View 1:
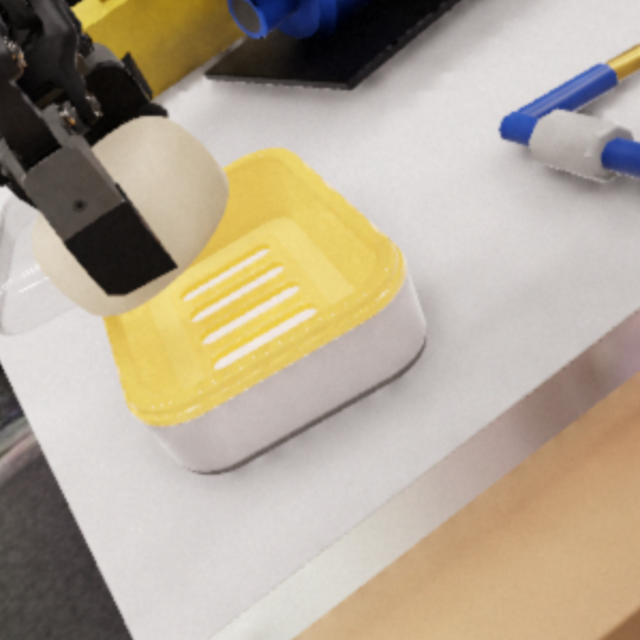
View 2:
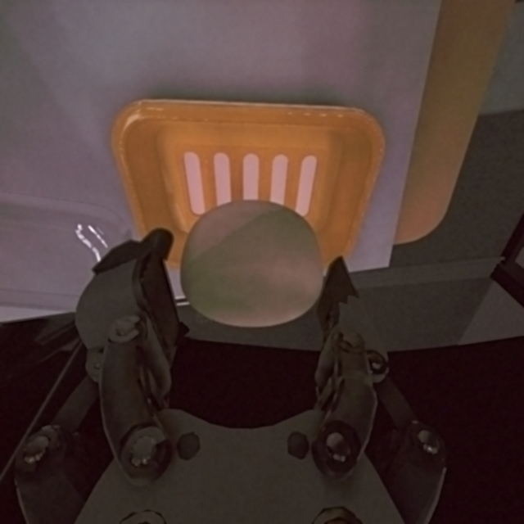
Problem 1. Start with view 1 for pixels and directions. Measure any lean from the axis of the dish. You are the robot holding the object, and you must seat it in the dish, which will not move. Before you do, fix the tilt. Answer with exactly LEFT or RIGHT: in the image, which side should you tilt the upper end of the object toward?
RIGHT

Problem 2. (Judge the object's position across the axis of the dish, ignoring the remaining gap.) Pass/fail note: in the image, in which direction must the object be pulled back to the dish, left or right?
Right

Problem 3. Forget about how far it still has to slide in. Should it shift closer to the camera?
No

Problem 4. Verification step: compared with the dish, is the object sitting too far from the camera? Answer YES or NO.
NO

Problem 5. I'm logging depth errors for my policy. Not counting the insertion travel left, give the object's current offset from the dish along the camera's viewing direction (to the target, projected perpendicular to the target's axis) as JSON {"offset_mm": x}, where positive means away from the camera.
{"offset_mm": -0.9}
